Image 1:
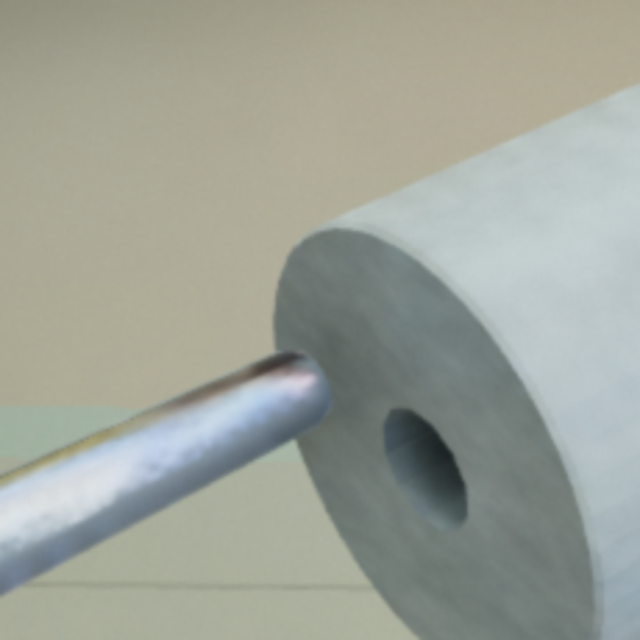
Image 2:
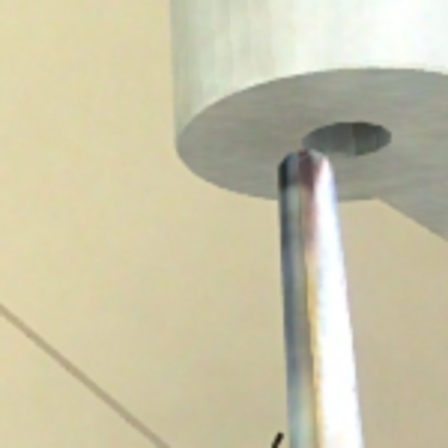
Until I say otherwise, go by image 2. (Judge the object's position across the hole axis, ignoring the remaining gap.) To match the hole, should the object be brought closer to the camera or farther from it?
Farther
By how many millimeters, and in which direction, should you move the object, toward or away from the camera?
9 mm away from the camera
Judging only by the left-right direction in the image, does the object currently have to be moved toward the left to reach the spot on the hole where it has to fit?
No
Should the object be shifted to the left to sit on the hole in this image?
No
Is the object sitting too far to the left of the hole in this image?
Yes
